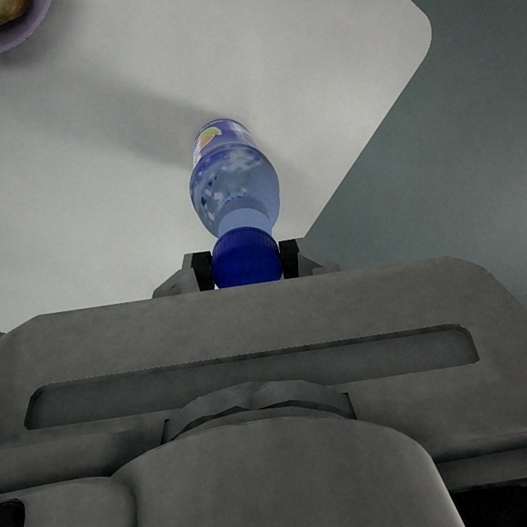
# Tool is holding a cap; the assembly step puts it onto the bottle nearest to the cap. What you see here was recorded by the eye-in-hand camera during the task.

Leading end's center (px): (246, 255)
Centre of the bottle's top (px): (245, 232)
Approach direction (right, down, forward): [-0.16, -0.56, 0.81]
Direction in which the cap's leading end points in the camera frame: [-0.11, -0.57, 0.81]
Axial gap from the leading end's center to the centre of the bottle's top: 17.2 mm
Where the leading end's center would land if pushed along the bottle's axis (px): (243, 241)
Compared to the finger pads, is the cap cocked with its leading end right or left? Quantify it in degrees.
1 degree left
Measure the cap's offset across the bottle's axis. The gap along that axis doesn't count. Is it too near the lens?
No
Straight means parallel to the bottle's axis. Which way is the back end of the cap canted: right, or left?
It's canted left.
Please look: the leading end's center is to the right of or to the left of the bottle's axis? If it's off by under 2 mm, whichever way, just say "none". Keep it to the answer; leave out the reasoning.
Left
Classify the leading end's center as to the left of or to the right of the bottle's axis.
Left
